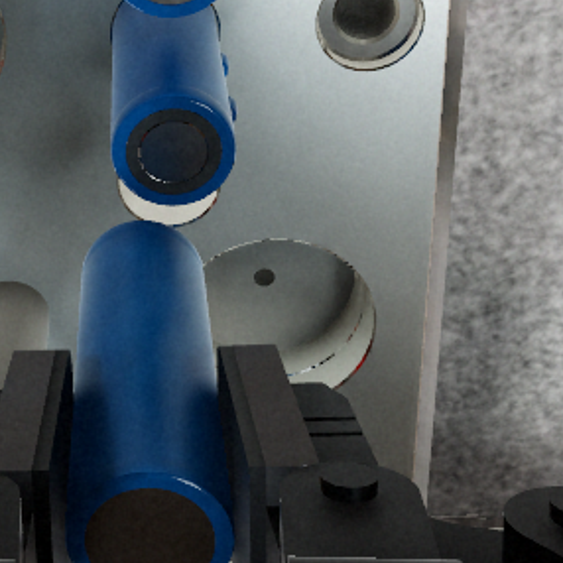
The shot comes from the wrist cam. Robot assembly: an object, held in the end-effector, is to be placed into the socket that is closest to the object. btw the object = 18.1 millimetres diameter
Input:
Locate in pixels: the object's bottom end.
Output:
x=142, y=272
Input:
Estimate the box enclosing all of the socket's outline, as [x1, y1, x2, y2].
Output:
[120, 138, 218, 225]
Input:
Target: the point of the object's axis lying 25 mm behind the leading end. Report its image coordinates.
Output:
x=144, y=357
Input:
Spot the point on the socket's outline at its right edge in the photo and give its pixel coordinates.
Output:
x=219, y=179
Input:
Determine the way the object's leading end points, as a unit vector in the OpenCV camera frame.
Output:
[0.06, -0.38, 0.92]
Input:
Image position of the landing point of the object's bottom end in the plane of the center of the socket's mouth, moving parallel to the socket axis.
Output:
x=137, y=133
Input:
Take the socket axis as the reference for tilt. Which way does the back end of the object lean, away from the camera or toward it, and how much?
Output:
Toward the camera, 5 degrees.
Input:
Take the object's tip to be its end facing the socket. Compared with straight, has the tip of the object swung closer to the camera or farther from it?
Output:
farther
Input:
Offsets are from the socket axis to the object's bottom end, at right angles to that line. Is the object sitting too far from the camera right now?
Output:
No
